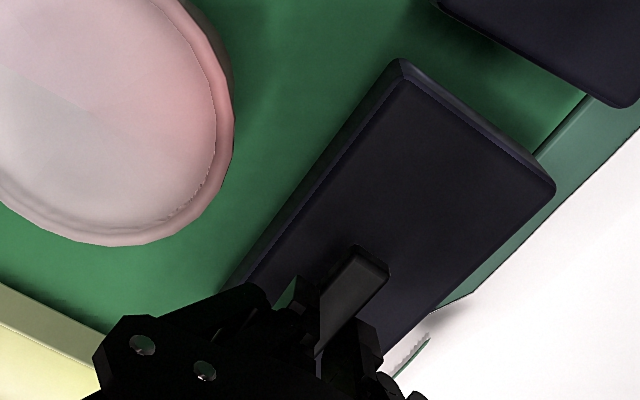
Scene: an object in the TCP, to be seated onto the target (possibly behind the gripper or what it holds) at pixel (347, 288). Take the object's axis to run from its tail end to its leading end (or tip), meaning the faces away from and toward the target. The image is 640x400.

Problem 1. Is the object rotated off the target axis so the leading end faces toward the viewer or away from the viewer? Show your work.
If it were straight, the object would be seen about 40° from end-on
It's seen about 37° from end-on
Its tail end leans 40 - 37 = 3° toward the viewer, so its leading end points away from the viewer
Answer: away
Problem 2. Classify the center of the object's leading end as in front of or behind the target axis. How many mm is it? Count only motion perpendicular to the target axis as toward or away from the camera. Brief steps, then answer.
Leading end at (321, 309), target at (347, 288)
Gap along the axis ≈ 17.1 mm
Pushed straight on, it lands at (325, 277)
Its miss has a component of 9.1 px toward the viewer
Scale that way ≈ 2.34 px/mm
Offset = 9.1 / 2.34 = 3.9 mm
Answer: 3.9 mm in front
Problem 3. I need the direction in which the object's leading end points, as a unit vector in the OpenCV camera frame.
[0.08, -0.40, 0.91]
